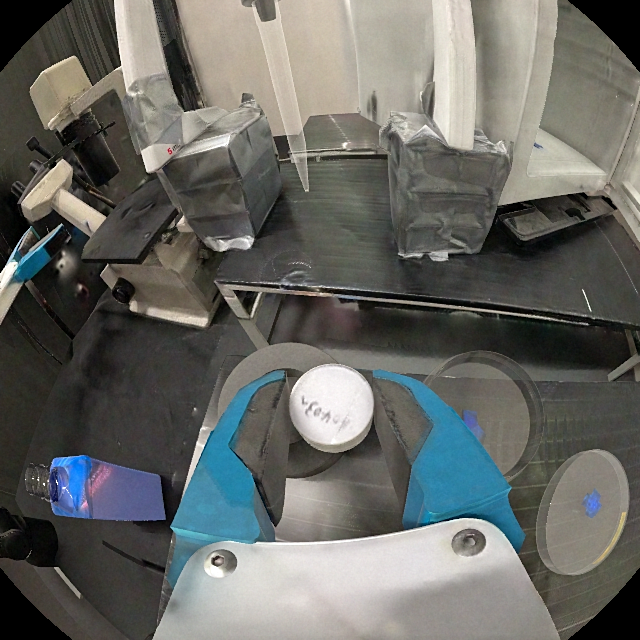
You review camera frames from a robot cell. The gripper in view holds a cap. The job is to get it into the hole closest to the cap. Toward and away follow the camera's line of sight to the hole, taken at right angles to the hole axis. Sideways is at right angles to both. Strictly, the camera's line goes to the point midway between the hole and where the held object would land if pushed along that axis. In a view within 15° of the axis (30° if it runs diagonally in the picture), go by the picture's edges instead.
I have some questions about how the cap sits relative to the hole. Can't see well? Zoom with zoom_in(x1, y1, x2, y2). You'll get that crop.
zoom_in(140, 240, 470, 570)
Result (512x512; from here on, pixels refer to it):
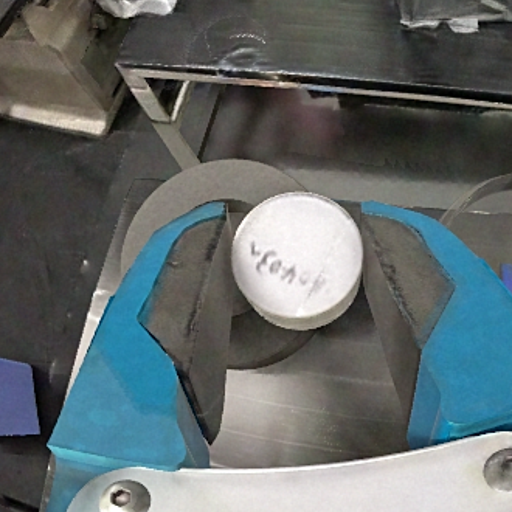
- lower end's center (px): (301, 270)
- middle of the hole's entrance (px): (220, 255)
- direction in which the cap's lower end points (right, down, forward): [0.11, 0.53, 0.84]
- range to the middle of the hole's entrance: 16.0 cm
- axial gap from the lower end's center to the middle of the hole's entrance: 4.7 mm
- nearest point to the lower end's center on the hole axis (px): (217, 252)
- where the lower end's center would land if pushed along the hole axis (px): (302, 273)
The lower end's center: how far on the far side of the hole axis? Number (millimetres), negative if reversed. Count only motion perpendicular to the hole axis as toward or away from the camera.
-22.3
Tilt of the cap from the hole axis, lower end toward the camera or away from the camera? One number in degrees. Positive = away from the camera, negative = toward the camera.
1.8
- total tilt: 1.8°
